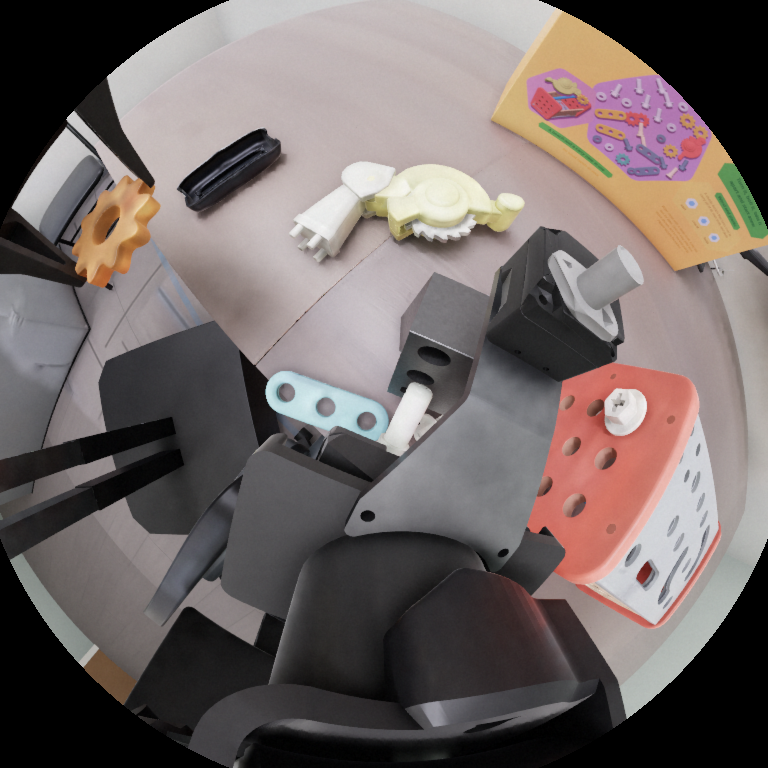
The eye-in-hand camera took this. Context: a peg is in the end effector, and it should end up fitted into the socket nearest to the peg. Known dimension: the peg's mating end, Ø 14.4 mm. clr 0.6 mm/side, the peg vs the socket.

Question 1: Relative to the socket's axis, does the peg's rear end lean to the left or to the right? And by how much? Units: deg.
left, 5.4°
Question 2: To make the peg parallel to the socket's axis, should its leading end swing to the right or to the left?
left
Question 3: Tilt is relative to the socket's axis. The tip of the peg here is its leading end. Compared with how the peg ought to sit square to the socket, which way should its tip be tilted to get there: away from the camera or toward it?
Away from the camera
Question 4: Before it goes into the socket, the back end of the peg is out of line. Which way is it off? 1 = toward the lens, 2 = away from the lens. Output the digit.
2
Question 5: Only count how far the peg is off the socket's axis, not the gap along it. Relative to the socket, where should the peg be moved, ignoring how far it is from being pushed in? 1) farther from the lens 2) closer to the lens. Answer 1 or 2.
2
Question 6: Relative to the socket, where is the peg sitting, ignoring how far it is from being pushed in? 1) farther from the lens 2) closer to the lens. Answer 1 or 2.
1
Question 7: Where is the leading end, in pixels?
[422, 386]
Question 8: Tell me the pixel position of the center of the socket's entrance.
[420, 377]
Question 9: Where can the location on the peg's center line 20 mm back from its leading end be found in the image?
[406, 418]
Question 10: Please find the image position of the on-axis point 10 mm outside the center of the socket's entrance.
[414, 394]
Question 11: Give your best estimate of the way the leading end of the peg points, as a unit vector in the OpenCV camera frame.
[0.41, -0.88, -0.24]
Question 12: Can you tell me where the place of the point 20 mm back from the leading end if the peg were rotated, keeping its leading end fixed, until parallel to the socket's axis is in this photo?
[409, 420]
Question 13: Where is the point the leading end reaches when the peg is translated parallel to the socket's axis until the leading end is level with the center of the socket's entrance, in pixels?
[424, 381]
